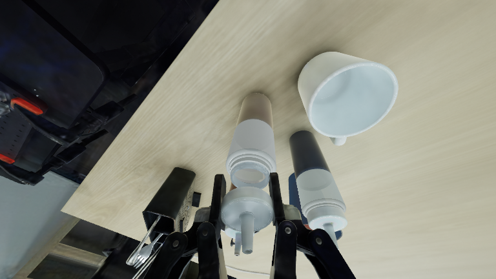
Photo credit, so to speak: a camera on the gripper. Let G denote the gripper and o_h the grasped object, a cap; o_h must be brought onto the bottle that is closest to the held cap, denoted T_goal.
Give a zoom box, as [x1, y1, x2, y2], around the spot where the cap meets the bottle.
[180, 130, 310, 260]
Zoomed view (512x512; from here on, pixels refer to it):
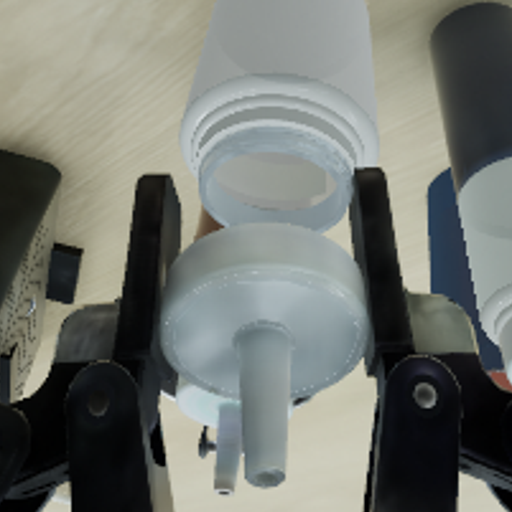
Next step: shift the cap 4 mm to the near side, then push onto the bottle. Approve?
Not yet. Swing the cap's back end 5° left and 10° to the far side, pivoting on its leading end. Then make that move, and push it straight on.
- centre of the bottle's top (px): (273, 198)
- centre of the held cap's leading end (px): (264, 293)
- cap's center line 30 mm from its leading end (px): (265, 454)
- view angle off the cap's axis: 51°
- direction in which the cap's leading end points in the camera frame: [-0.01, -0.47, 0.88]
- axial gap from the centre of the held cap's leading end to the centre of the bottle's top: 21 mm
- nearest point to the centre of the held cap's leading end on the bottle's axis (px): (265, 282)
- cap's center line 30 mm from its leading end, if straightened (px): (247, 467)
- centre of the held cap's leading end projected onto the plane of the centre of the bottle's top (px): (272, 209)
